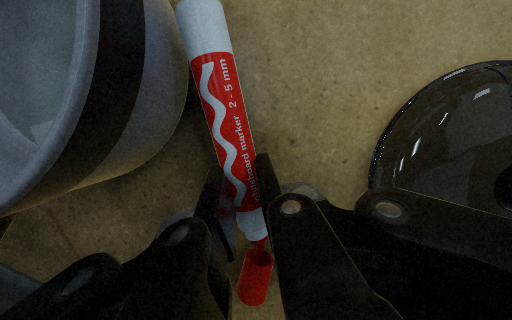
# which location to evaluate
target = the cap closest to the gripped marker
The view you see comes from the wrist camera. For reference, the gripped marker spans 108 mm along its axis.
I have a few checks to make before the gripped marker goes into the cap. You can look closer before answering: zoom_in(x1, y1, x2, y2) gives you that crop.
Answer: zoom_in(190, 160, 350, 320)
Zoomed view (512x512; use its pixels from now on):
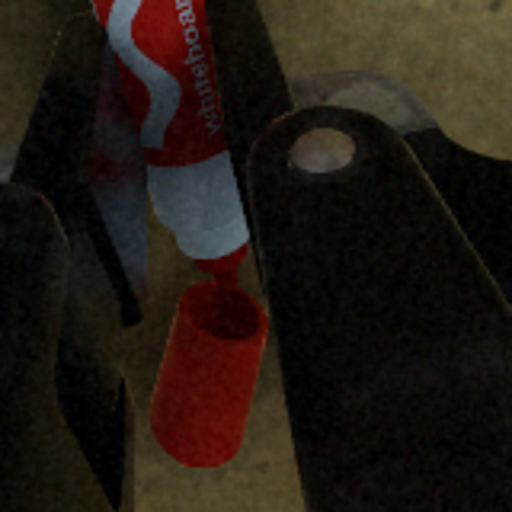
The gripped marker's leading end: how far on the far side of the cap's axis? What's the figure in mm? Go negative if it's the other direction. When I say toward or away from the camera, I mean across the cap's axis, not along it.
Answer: -7.1
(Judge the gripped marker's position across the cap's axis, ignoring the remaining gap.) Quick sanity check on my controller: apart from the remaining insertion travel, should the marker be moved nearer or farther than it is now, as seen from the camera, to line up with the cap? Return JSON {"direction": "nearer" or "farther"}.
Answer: {"direction": "farther"}
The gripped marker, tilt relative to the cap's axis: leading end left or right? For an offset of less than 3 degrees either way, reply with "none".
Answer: Right
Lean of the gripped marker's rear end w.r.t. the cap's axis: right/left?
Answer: Left
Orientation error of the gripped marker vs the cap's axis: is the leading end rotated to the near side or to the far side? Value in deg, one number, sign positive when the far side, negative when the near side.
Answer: +10.9
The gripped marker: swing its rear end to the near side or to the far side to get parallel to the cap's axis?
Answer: Far side
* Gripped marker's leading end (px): [228, 283]
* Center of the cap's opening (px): [223, 311]
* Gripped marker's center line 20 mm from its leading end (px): [200, 176]
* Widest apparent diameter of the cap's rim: 76 px
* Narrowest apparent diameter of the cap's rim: 50 px
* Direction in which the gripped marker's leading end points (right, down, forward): [0.22, 0.95, 0.23]
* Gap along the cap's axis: 10.2 mm
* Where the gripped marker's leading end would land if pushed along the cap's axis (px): [214, 338]
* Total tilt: 26.2 degrees
